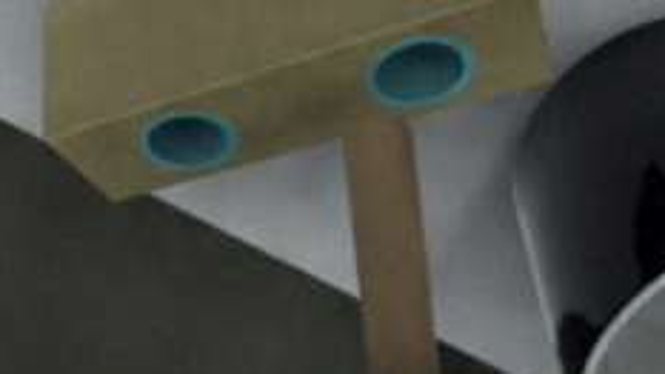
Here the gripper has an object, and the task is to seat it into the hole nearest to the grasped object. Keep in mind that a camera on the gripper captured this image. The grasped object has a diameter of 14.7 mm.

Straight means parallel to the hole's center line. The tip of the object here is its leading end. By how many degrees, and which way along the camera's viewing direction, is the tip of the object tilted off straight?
7° away from the camera
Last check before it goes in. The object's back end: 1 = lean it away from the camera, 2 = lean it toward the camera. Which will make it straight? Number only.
1
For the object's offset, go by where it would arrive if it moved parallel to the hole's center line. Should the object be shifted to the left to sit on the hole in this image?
No
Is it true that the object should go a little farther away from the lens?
Yes
